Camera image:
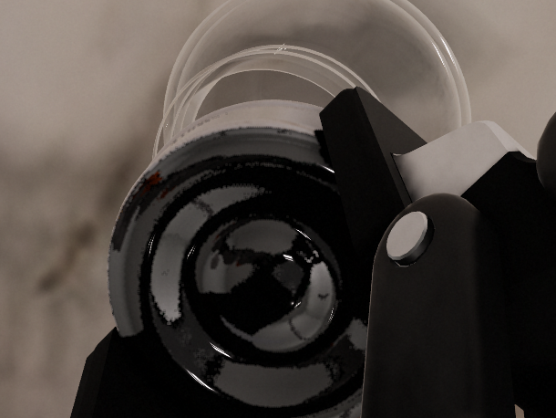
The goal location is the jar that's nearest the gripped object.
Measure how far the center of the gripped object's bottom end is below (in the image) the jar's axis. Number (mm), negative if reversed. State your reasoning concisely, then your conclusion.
Leading end at (278, 251), jar at (264, 181)
Gap along the axis ≈ 13.9 mm
Pushed straight on, it lands at (296, 221)
Its miss has a component of 36.6 px toward the bottom of the picture
Scale that way ≈ 5.11 px/mm
Offset = 36.6 / 5.11 = 7.2 mm
Answer: 7.2
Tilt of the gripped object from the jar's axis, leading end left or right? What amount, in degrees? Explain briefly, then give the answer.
Leading end at (278, 251)
10 mm back along its center line: (269, 278)
If it were straight, that would be at (262, 277)
The difference has a component of 7.0 px right
At about 6.22 px/mm, that's 7.0 / 6.22 = 1.1 mm
Its tail end leans asin(1.1 / 10) = 6° that way, so its leading end points left
Answer: left, 6°
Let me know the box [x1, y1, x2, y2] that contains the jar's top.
[149, 57, 390, 302]
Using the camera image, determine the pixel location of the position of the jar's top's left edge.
(148, 171)
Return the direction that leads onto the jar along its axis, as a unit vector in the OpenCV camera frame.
[0.25, -0.10, 0.96]
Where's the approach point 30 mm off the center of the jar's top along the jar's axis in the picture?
(210, 245)
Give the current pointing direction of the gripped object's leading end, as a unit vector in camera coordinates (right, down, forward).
[0.14, -0.11, 0.98]
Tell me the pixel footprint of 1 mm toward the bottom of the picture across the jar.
5.1
